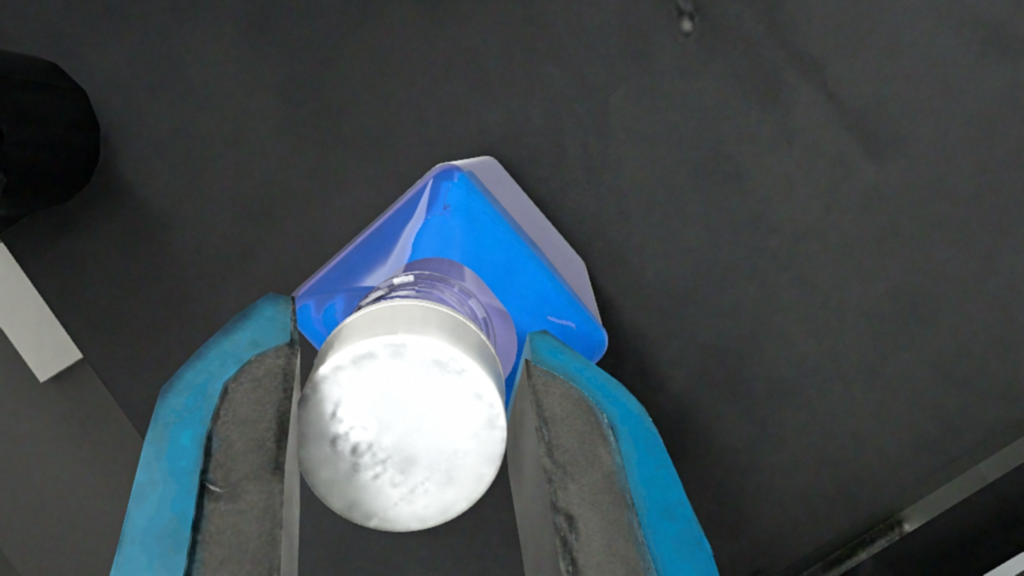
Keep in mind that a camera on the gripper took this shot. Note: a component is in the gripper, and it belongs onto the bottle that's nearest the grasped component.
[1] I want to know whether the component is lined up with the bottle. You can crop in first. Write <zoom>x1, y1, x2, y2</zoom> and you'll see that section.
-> <zoom>240, 160, 590, 510</zoom>
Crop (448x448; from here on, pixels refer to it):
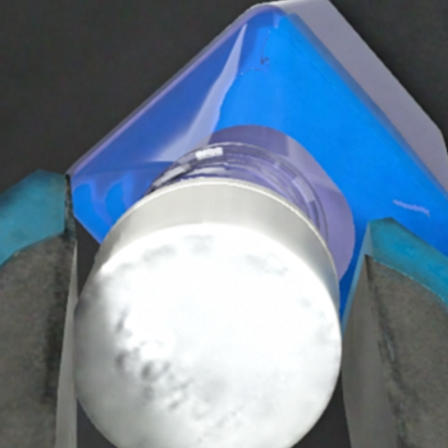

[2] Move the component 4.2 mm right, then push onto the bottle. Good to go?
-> Not yet. That move goes the wrong way. Swing the component's rear end 7 degrees left and 3 degrees up in the image, pivoting on its leading end. Move the component 4.2 mm left. Then guide it straight on.

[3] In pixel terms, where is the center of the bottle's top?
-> [210, 263]

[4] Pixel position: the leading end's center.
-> [215, 296]

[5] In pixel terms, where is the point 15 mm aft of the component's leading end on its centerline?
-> [208, 333]

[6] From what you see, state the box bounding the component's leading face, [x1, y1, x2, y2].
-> [90, 176, 338, 408]

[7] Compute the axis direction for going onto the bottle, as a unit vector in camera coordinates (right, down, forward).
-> [0.05, -0.18, 0.98]

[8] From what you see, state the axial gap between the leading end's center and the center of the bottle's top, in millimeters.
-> 16.8

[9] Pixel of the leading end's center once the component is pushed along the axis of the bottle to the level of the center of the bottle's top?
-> [232, 266]
